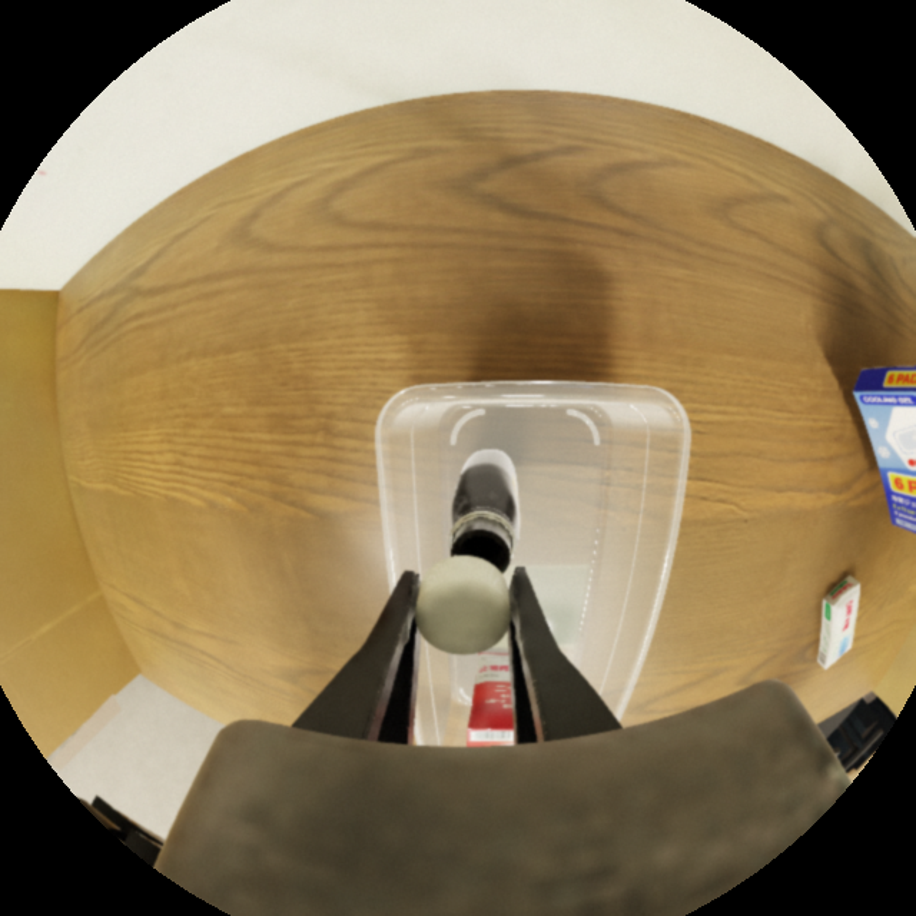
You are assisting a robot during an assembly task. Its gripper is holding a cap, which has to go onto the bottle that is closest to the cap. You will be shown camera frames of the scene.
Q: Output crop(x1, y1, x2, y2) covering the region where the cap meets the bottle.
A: crop(390, 480, 570, 660)
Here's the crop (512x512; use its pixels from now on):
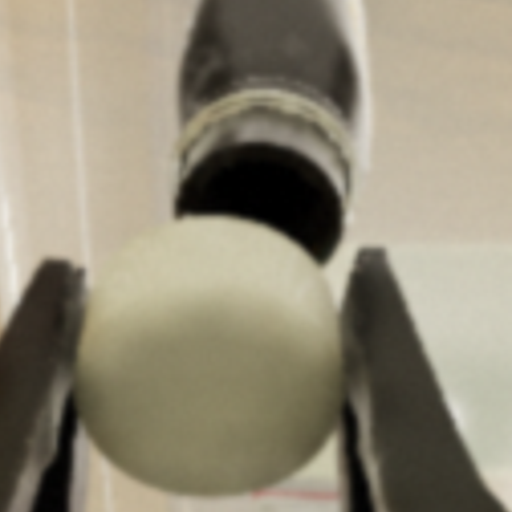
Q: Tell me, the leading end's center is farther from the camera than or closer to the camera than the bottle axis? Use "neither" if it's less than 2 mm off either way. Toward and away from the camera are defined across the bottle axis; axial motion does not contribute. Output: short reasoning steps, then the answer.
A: Leading end at (211, 325), bottle at (258, 221)
Gap along the axis ≈ 26.7 mm
Pushed straight on, it lands at (234, 220)
Its miss has a component of 3.0 px farther from the camera
Scale that way ≈ 6.14 px/mm
Offset = 3.0 / 6.14 = 0.5 mm
Answer: neither
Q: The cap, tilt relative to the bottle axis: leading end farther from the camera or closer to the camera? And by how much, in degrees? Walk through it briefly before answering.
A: If it were straight, the cap would be seen about 35° from end-on
It's seen about 33° from end-on
Its rear end leans 35 - 33 = 2° closer to the camera, so its leading end points farther from the camera
Answer: 2° farther
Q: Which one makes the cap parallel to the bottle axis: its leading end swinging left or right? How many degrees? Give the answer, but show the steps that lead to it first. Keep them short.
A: Leading end at (211, 325)
10 mm back along its center line: (209, 373)
If it were straight, that would be at (200, 375)
The difference has a component of 8.6 px right
At about 9.19 px/mm, that's 8.6 / 9.19 = 0.9 mm
Its rear end leans asin(0.9 / 10) = 5° that way, so its leading end points left
Answer: 5° right
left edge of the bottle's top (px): (172, 205)
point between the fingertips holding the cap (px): (211, 278)
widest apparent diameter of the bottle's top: 173 px
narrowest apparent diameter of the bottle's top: 149 px
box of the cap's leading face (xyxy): [86, 215, 336, 422]
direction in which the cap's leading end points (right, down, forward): [0.04, -0.18, 0.98]
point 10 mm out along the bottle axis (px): (252, 257)
